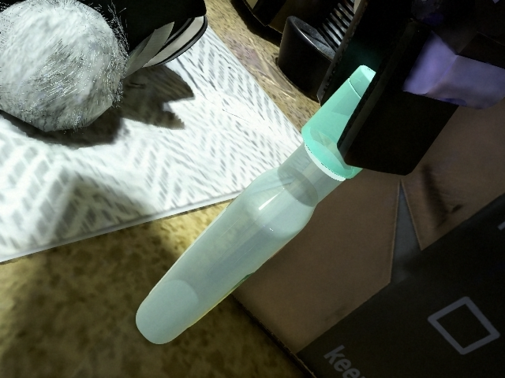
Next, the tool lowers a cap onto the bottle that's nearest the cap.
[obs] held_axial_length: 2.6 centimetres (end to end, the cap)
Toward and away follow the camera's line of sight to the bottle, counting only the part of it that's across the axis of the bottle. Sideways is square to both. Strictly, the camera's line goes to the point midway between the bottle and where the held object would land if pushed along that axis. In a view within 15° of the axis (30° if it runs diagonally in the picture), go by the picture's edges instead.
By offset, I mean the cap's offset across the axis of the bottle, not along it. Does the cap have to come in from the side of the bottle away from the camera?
Yes
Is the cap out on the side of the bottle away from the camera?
Yes
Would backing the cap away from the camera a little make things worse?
Yes
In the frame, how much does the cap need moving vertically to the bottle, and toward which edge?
1.2 mm, toward the bottom edge
